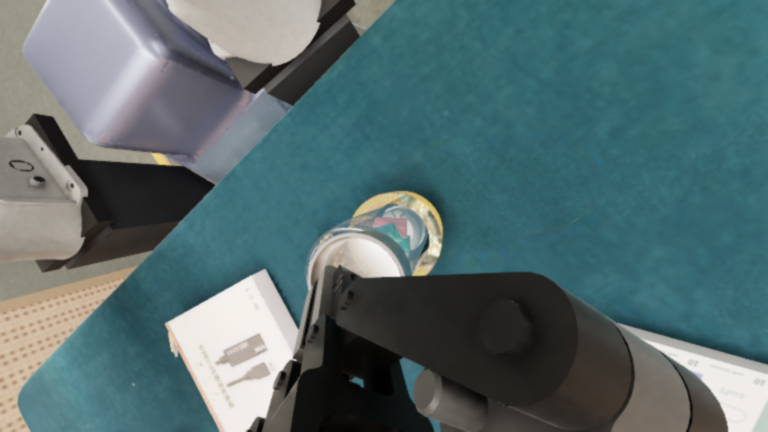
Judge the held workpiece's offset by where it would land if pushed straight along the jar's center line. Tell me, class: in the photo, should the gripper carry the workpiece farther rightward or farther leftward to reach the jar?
It should carry it farther leftward.

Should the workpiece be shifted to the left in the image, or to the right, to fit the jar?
It should be shifted to the left.

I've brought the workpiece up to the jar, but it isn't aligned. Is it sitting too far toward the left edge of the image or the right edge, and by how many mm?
The right edge, 14.2 mm

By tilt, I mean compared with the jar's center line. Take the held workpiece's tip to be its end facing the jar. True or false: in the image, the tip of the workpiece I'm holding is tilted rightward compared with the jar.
True

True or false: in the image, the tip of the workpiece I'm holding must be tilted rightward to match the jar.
False

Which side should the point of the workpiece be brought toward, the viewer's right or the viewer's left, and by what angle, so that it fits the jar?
The viewer's left, 3°

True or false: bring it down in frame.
True

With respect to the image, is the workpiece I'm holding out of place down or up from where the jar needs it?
up

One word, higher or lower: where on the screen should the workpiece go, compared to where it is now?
lower
